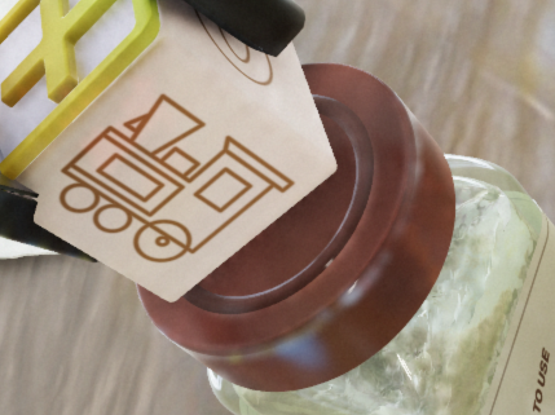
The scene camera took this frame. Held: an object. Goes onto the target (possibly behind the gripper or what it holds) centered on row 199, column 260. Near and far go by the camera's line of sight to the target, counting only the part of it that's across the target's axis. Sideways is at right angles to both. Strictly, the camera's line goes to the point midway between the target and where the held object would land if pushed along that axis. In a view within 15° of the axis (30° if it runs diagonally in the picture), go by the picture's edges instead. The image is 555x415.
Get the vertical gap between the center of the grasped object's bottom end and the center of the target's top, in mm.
9.5 mm
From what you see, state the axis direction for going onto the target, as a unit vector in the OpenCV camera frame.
[0.56, 0.42, 0.71]
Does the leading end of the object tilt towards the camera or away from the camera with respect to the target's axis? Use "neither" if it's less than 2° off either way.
towards
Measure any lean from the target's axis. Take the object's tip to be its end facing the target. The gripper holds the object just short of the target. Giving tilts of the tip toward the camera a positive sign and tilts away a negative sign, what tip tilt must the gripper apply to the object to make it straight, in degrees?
-7°
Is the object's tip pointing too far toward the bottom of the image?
No
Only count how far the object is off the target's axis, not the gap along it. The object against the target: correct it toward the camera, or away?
away
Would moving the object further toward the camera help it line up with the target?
No
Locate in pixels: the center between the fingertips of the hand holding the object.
[155, 91]
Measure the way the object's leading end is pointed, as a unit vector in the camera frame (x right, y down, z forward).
[0.68, 0.41, 0.61]
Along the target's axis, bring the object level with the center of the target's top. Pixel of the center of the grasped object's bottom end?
[273, 205]
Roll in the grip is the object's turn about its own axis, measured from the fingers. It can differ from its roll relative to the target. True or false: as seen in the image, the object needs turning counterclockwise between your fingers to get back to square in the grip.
True
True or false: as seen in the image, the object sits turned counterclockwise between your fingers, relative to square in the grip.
False
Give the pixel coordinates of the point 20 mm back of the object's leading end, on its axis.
[117, 83]
